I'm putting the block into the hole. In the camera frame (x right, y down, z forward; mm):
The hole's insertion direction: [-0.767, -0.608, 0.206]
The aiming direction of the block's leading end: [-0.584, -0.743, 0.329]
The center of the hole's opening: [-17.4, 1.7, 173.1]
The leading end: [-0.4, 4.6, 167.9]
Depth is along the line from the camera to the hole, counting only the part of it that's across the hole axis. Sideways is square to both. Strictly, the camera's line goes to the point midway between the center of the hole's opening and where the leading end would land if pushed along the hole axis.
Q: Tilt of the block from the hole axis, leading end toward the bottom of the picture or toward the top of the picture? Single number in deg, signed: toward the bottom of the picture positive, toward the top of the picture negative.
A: -13
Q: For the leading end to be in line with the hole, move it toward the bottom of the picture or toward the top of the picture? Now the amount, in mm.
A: down, 8.2 mm
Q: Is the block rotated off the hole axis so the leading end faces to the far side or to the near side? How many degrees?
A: far side, 7°
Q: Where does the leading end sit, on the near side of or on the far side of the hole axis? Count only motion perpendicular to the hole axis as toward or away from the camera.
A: near side
